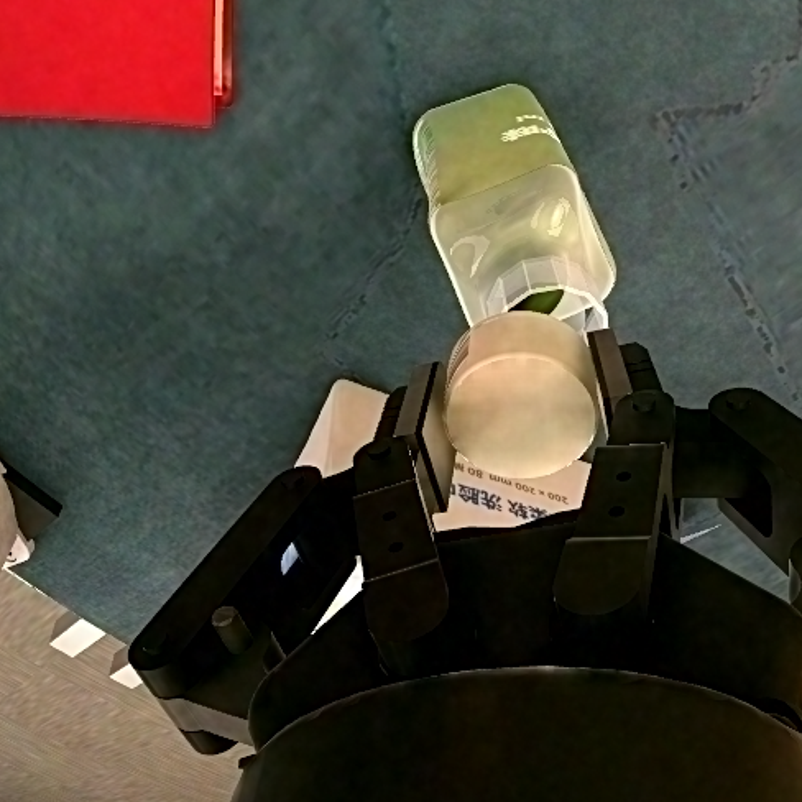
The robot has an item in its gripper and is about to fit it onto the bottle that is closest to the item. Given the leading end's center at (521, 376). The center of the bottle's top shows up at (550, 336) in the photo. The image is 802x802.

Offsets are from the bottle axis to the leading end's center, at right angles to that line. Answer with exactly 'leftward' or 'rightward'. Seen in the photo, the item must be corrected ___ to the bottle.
rightward
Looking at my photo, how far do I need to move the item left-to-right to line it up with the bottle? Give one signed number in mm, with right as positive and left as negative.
+10.0 mm
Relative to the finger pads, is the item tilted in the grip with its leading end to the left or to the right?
Right
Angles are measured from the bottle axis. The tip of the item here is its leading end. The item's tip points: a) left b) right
b
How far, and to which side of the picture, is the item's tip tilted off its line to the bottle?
6.0° to the right
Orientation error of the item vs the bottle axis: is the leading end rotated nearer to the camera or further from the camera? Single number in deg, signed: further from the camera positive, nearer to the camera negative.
6.7
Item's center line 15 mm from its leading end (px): (521, 409)
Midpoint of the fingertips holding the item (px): (520, 388)
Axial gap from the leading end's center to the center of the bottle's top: 13.6 mm
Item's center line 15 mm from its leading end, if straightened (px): (528, 413)
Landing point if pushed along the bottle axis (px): (515, 346)
